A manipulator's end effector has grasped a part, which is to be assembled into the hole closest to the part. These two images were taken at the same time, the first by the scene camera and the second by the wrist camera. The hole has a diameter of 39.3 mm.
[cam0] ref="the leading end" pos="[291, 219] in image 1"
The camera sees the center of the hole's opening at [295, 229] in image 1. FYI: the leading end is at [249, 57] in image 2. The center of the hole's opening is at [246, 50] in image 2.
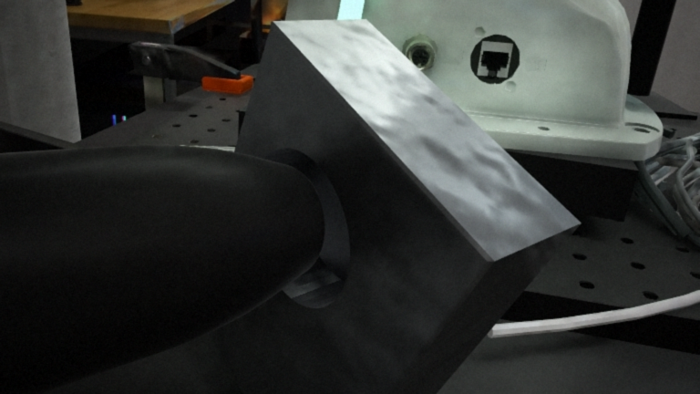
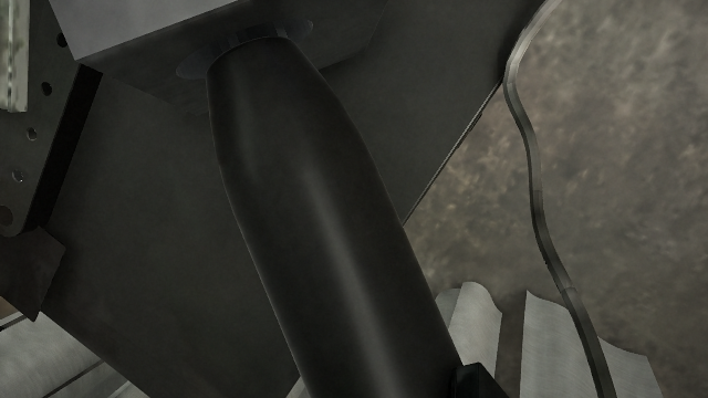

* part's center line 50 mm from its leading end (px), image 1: [71, 260]
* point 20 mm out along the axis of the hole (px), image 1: [222, 250]
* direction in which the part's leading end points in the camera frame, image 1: [0.69, -0.12, 0.71]
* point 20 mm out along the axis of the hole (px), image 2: [273, 119]
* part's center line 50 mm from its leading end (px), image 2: [322, 232]
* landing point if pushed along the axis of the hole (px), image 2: [245, 46]
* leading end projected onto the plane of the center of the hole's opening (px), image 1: [302, 216]
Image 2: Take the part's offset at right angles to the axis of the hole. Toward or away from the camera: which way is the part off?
Toward the camera
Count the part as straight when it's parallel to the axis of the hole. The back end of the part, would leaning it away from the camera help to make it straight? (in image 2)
Yes
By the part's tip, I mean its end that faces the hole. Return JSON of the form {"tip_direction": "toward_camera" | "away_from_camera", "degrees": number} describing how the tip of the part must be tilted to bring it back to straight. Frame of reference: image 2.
{"tip_direction": "toward_camera", "degrees": 7.4}
